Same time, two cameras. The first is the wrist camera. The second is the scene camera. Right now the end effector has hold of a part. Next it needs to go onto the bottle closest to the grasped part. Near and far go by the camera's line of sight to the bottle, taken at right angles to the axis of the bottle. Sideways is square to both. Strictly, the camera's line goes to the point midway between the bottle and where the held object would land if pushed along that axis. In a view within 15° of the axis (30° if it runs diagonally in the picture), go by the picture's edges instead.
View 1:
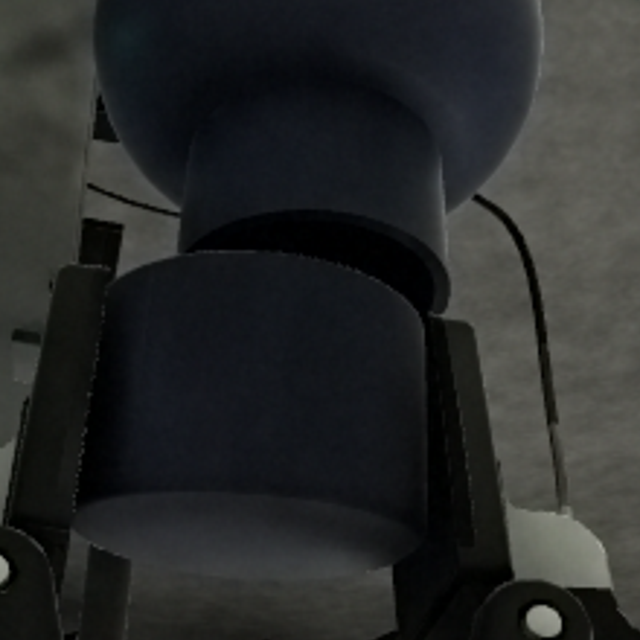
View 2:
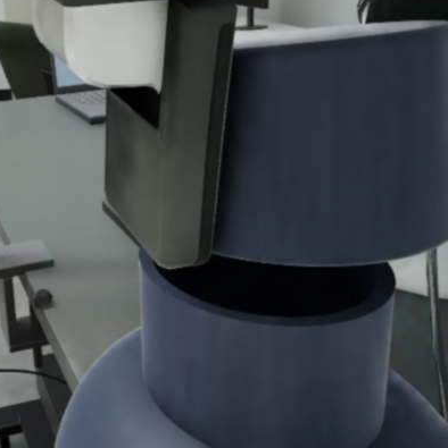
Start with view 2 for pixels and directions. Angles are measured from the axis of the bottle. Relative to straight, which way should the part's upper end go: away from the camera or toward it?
Its upper end should go toward the camera.
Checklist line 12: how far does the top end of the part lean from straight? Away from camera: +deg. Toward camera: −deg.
5°
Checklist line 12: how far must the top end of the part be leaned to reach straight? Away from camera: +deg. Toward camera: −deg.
-5°
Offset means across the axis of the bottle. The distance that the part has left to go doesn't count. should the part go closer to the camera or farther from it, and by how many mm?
closer to the camera, 4.7 mm
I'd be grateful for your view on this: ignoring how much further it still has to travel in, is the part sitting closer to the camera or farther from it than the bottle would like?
farther
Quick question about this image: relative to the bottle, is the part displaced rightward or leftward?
It's displaced rightward.
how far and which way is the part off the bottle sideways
4.8 mm right
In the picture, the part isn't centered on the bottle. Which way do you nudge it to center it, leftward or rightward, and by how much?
Leftward, 4.8 mm
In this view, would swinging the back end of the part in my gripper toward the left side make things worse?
Yes
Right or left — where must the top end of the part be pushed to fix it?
It must be pushed to the right.
